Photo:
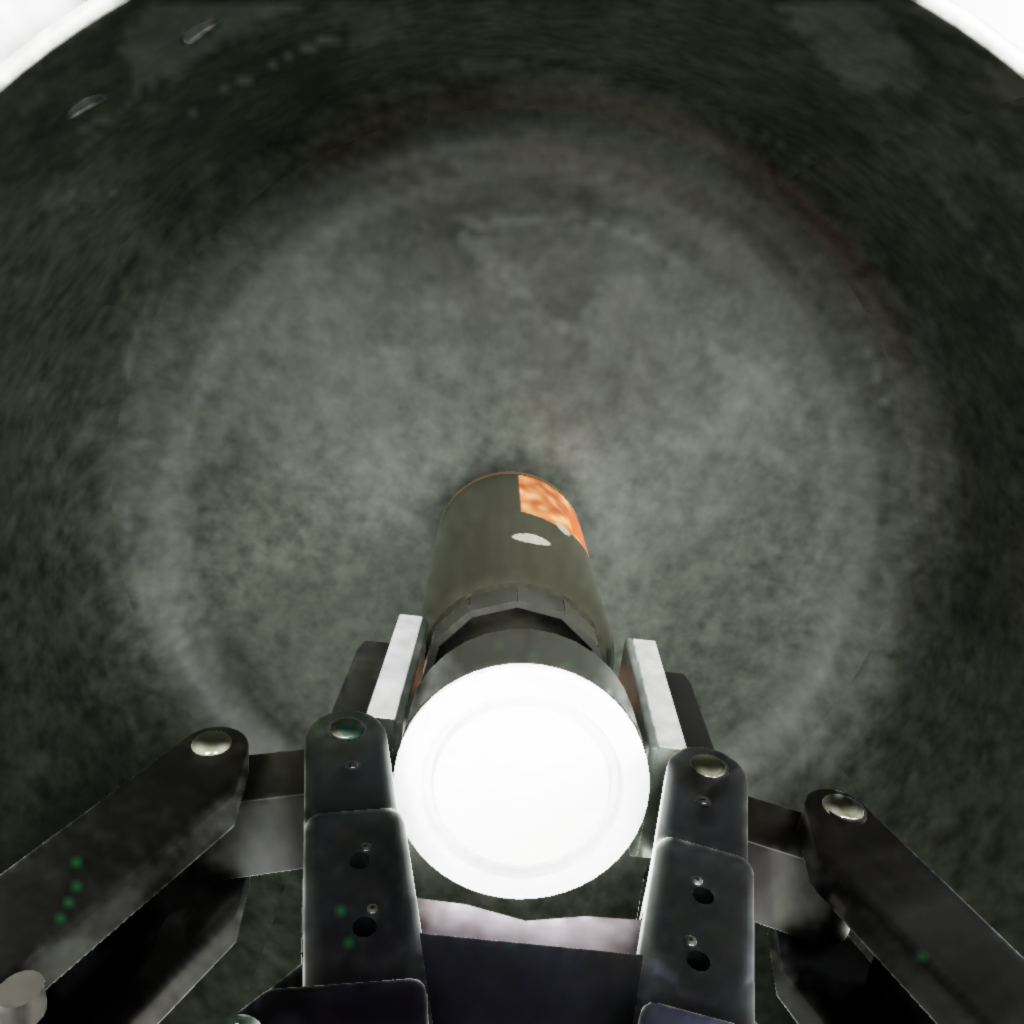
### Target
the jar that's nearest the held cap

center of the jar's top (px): [514, 686]
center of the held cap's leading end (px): [520, 736]
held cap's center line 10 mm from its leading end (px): [521, 765]
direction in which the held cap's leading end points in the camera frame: [0.00, -0.21, 0.98]
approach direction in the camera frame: [-0.02, -0.31, 0.95]
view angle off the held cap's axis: 28 deg
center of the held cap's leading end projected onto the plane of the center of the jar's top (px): [519, 705]
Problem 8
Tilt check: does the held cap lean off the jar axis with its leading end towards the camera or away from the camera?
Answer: away
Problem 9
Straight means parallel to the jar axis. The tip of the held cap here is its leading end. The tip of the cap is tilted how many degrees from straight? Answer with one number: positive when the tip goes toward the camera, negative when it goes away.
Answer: -6°
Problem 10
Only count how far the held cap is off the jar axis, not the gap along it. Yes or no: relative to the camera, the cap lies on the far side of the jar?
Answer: Yes
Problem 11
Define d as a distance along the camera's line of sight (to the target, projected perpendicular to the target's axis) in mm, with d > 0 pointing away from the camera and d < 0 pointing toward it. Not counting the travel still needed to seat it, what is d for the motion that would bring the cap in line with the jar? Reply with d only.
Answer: -4.3
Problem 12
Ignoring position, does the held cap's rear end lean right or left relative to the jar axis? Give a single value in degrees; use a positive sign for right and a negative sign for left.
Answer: -1
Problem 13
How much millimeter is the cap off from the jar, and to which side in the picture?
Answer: 0.7 mm to the right
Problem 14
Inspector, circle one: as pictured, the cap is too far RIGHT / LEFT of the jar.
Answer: Right
